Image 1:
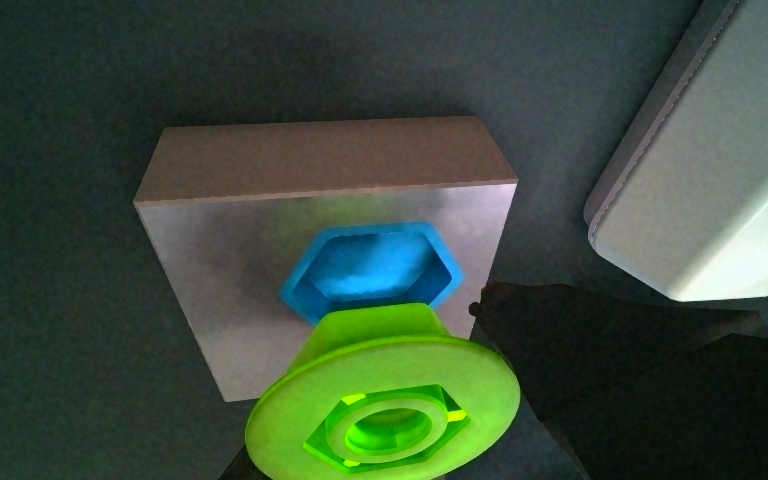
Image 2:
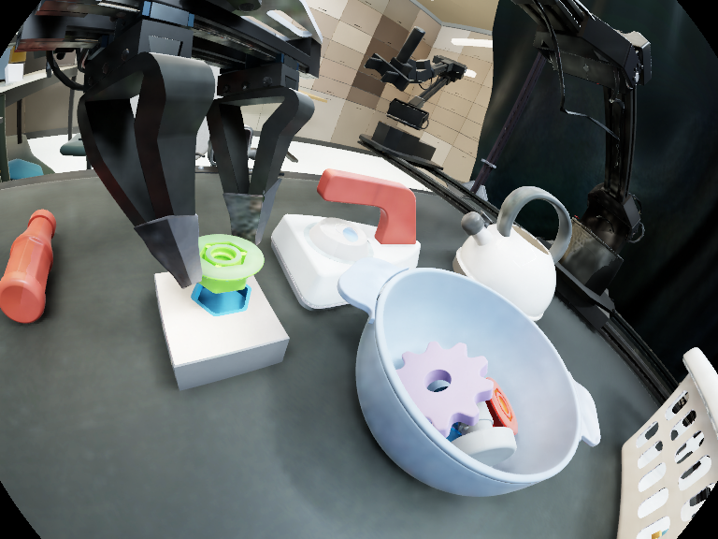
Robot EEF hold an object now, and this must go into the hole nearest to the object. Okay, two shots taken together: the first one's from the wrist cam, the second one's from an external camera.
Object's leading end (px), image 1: [375, 359]
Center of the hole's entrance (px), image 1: [373, 286]
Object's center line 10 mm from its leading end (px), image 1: [386, 419]
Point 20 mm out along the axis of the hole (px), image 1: [393, 395]
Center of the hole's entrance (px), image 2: [221, 292]
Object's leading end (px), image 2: [221, 276]
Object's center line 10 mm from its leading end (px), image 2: [223, 257]
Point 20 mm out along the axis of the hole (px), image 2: [224, 260]
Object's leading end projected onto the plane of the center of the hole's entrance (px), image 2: [220, 296]
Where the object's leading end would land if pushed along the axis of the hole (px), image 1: [365, 295]
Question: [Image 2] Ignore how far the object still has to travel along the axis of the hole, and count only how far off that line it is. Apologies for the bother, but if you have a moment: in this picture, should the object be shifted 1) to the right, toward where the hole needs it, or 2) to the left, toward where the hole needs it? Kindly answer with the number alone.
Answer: 1
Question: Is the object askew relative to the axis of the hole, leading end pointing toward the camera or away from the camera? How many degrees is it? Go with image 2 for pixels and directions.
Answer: Toward, 6°
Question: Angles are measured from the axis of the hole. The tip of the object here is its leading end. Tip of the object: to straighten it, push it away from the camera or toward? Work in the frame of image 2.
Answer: Away
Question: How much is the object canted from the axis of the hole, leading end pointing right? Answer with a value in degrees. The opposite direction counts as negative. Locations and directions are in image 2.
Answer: 1
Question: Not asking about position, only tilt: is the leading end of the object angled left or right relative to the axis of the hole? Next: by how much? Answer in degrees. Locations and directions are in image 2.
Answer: Right, 1°
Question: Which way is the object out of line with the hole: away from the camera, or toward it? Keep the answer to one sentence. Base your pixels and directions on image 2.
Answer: It is out of line toward the camera.
